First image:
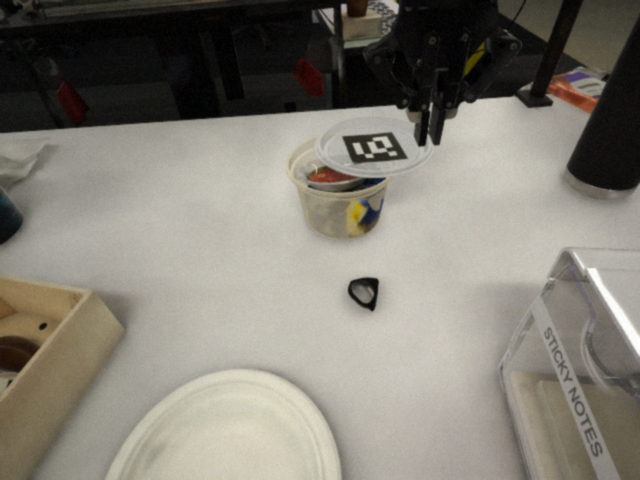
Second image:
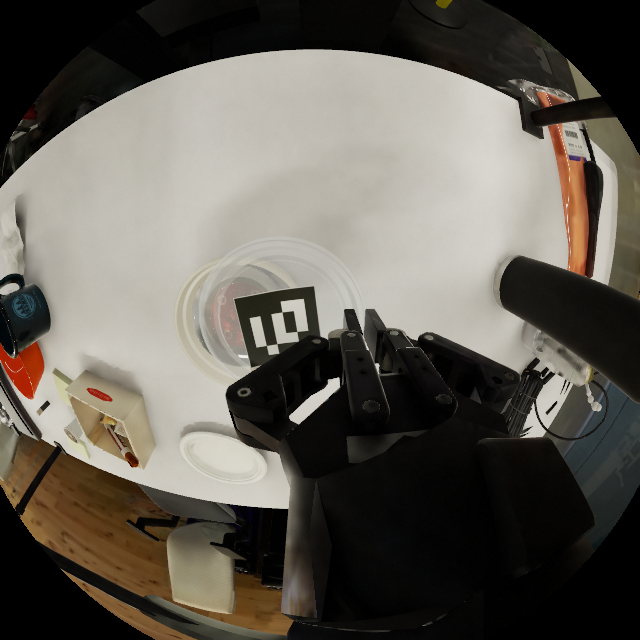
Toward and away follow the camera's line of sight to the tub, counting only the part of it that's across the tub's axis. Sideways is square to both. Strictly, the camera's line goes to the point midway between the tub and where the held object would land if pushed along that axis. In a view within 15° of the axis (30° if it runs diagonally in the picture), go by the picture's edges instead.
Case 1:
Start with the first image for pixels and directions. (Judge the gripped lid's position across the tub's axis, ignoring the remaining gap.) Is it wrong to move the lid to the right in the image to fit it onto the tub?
Yes

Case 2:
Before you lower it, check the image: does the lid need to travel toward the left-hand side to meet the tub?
Yes

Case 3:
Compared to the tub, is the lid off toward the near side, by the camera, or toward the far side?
Toward the far side, 14 mm.

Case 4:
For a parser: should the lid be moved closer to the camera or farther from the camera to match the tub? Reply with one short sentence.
It should be moved closer to the camera.
